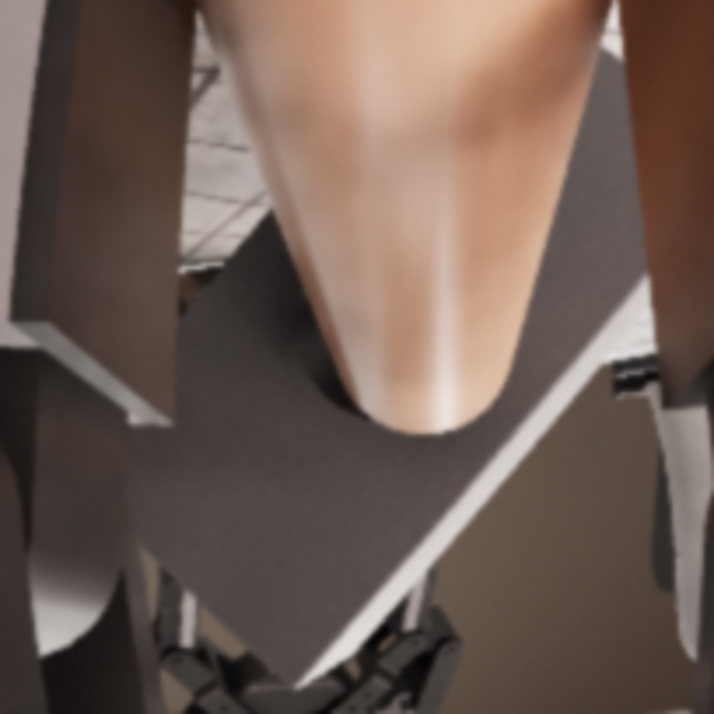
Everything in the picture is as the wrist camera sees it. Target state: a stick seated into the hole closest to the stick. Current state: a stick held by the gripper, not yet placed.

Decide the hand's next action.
Tilt the stick's tail end 9 degrees to the left and 6 degrees toward the bottom of the picture, pivoting on its leading end. Shift the stick 6 mm to the left and 4 mm toward the top of the picture. Then push it straight in.

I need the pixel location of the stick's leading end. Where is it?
[423, 347]

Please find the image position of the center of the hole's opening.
[389, 323]

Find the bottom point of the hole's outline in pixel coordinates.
[388, 421]

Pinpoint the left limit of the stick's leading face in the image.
[335, 344]

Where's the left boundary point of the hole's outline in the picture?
[294, 323]

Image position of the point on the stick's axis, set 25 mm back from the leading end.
[421, 305]

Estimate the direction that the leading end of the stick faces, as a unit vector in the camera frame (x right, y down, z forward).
[-0.05, 0.33, 0.94]

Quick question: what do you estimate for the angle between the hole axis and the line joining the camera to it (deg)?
14

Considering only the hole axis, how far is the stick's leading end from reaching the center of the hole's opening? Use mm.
Unclear when looking along the axis: probably 0 to 11 mm. A side view would help.

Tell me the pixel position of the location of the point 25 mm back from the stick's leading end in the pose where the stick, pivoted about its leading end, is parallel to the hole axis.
[390, 326]

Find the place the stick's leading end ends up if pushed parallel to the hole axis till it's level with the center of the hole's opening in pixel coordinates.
[426, 349]

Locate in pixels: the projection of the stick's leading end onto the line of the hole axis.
[385, 320]
